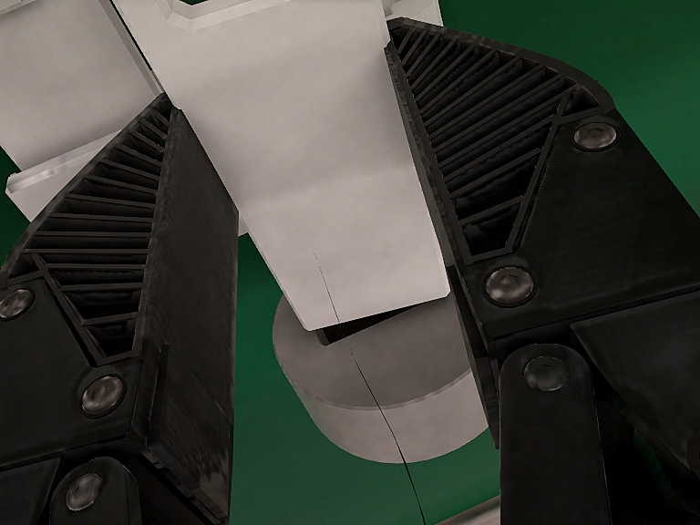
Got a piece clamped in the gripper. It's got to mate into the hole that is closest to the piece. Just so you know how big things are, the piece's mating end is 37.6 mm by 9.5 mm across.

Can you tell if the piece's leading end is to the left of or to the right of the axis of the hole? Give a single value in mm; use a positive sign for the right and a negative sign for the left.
-2.2
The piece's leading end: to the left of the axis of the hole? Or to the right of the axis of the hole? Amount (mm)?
Left, 2.2 mm
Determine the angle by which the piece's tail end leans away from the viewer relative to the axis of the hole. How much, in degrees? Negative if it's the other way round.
-7
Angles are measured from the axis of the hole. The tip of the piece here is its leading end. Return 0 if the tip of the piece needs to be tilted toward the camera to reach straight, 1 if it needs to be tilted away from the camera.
0
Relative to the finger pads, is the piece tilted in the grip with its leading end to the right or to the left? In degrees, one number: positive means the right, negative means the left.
0
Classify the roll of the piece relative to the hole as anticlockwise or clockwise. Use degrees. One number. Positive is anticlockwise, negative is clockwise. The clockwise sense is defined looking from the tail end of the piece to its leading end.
-12
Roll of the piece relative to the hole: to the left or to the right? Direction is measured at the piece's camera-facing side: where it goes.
Left
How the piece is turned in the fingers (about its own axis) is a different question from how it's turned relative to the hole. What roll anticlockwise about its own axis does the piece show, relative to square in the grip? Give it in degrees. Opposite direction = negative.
-1
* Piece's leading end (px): (375, 300)
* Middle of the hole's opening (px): (385, 303)
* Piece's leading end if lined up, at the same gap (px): (382, 295)
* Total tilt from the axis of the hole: 7°
